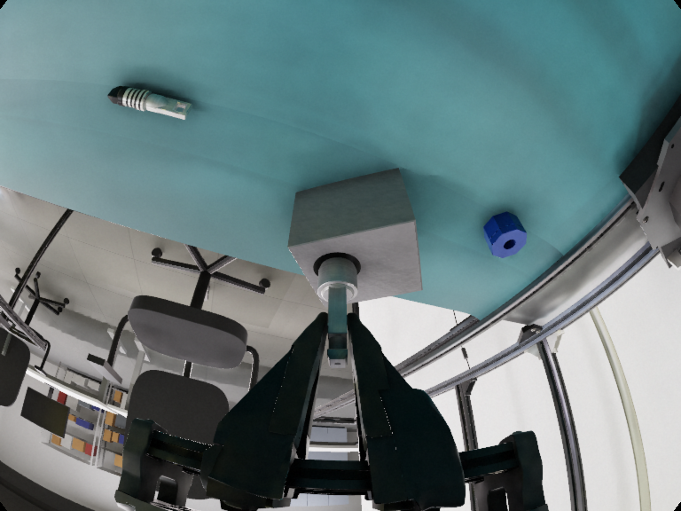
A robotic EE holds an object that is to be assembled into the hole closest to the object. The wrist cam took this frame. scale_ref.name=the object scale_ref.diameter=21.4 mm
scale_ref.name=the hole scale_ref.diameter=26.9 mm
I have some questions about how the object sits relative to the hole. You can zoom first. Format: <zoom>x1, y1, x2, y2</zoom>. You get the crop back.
<zoom>250, 190, 440, 380</zoom>
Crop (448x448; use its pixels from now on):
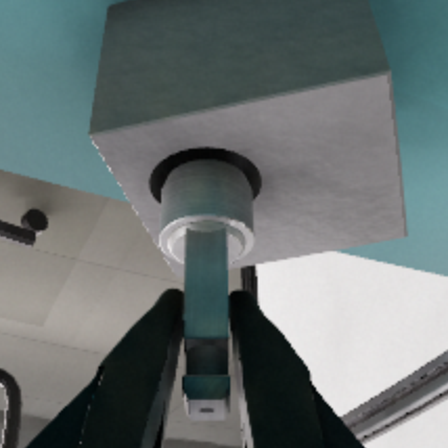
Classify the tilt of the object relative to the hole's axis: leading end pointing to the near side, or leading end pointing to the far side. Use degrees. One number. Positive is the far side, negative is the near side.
-1
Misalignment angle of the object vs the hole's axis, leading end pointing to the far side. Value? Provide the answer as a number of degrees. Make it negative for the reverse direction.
-1
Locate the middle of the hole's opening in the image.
[205, 185]
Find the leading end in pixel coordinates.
[206, 185]
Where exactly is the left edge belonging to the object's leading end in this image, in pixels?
[164, 185]
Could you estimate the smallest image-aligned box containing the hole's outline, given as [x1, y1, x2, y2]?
[149, 147, 261, 218]
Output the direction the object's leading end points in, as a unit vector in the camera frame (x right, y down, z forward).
[-0.01, -0.76, 0.65]
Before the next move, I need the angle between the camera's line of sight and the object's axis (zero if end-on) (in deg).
52 deg
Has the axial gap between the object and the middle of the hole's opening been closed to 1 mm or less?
yes
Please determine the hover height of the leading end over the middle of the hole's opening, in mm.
0 mm
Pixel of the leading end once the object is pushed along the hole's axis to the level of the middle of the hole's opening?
[206, 184]
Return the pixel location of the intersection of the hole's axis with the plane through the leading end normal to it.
[205, 185]
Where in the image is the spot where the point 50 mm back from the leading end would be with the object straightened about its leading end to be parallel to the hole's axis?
[210, 381]
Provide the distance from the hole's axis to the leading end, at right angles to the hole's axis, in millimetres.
0 mm
